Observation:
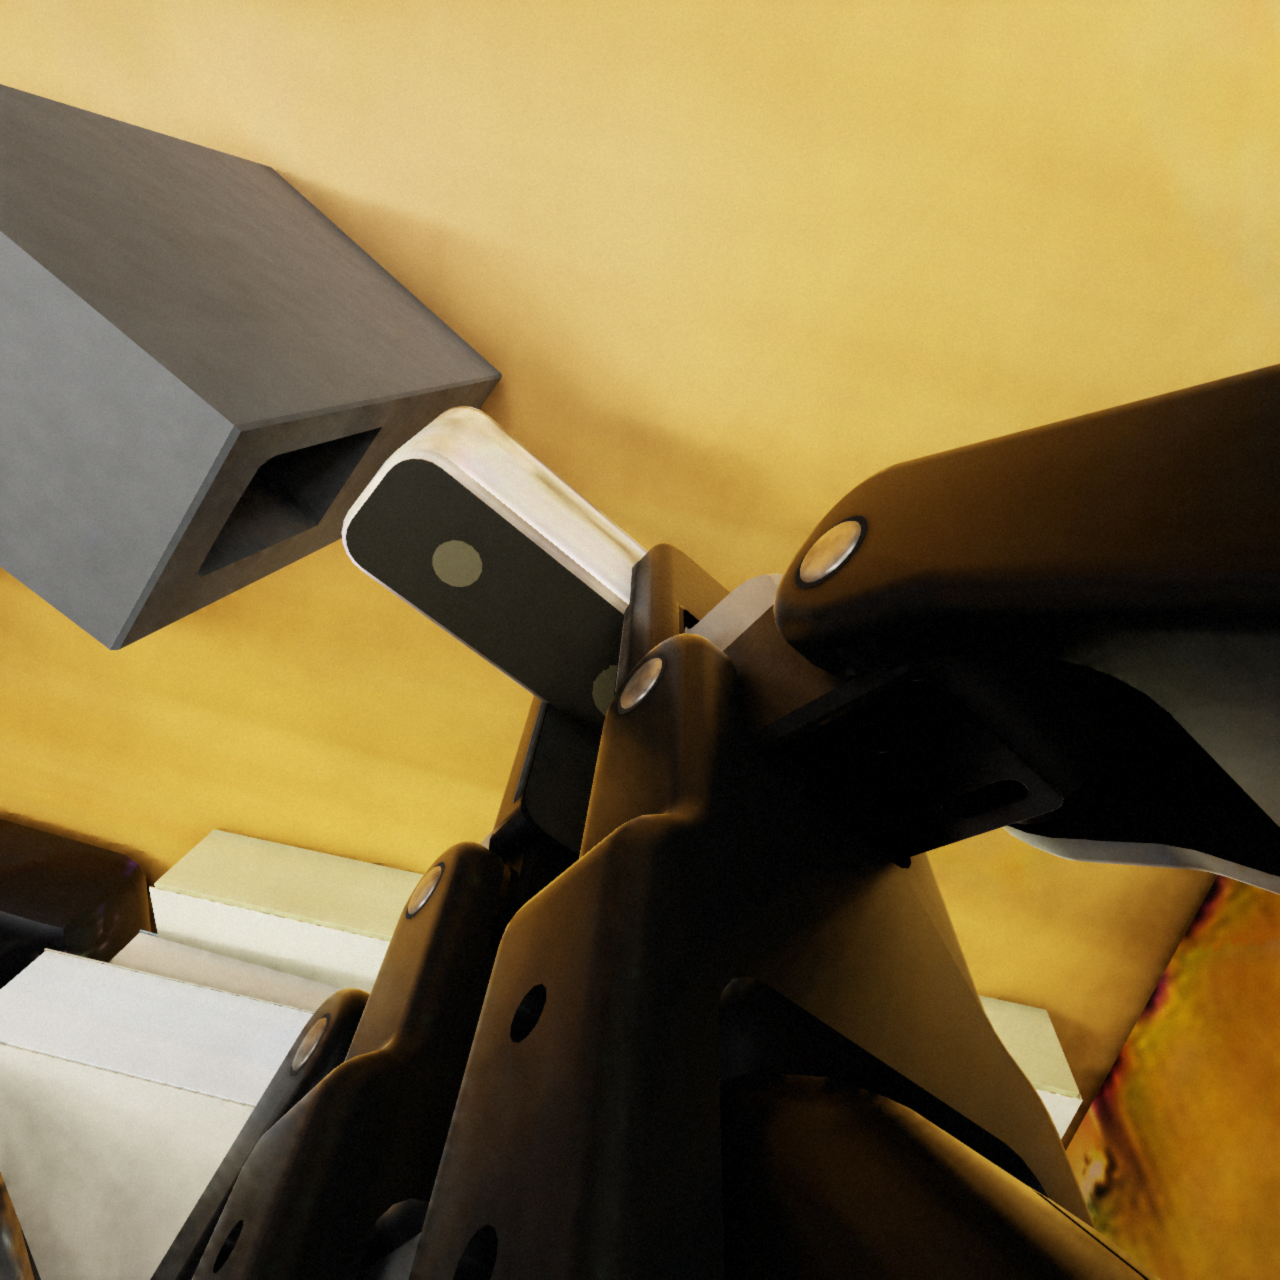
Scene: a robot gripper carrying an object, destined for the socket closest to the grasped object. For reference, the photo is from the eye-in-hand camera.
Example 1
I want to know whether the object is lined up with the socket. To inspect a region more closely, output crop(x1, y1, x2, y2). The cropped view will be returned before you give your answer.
crop(0, 140, 740, 880)
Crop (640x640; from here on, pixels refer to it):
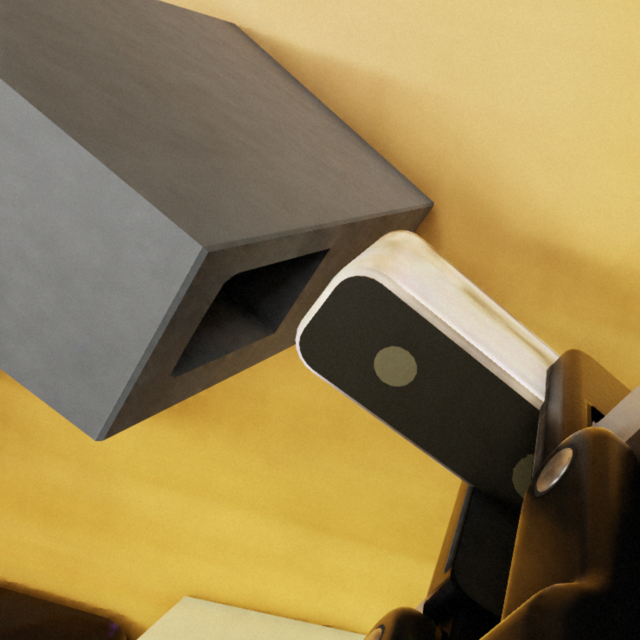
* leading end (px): (341, 278)
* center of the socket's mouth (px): (255, 309)
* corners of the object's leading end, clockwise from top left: (345, 258), (391, 223), (338, 293), (281, 344)
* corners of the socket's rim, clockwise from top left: (227, 275), (330, 248), (274, 333), (164, 382)
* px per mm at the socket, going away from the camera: 2.3
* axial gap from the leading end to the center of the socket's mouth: 7.5 mm
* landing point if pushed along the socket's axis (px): (298, 241)
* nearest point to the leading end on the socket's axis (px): (296, 343)
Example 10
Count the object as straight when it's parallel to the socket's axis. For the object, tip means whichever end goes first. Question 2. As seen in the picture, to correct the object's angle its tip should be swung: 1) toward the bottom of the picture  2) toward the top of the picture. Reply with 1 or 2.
2
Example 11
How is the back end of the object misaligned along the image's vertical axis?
Tilted up
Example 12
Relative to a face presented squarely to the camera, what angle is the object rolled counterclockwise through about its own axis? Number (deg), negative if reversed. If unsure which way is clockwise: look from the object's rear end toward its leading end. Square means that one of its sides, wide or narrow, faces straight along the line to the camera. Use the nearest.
22
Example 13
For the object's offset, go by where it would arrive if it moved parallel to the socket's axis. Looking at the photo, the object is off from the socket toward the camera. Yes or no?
Yes
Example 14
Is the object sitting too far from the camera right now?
No
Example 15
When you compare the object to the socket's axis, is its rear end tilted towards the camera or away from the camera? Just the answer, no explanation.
away
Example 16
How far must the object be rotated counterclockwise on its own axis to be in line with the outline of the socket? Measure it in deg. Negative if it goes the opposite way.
3
